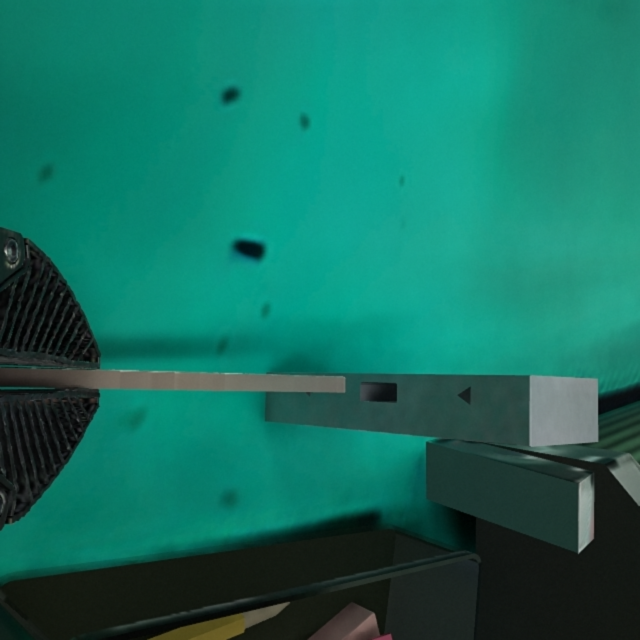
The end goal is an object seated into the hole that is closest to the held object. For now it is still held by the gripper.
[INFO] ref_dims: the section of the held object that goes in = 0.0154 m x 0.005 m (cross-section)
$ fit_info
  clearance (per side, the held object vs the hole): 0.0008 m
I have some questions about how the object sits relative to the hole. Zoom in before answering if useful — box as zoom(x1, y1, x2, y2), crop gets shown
zoom(200, 250, 510, 560)
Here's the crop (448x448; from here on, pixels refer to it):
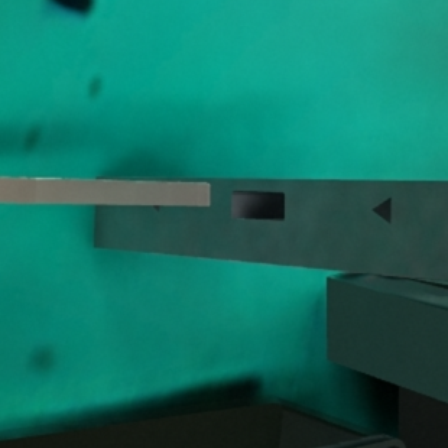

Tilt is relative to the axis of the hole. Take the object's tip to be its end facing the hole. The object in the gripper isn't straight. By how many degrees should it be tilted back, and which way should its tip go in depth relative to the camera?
14.3°, tip away from the camera

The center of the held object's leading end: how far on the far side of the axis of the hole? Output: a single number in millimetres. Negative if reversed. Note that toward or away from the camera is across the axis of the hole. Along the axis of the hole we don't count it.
-3

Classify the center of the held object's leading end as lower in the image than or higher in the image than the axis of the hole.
higher

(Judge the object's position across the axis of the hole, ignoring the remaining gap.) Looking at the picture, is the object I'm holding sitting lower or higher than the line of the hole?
higher
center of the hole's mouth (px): (257, 205)
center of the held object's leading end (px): (195, 193)
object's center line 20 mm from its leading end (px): (113, 192)
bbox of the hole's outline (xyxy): [231, 190, 285, 220]
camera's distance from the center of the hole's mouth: 24.7 cm
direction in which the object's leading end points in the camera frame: [0.88, 0.06, 0.47]
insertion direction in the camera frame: [0.73, 0.08, 0.67]
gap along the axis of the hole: 23 mm
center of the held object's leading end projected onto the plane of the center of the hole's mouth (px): (265, 195)
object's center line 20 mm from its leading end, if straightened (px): (126, 192)
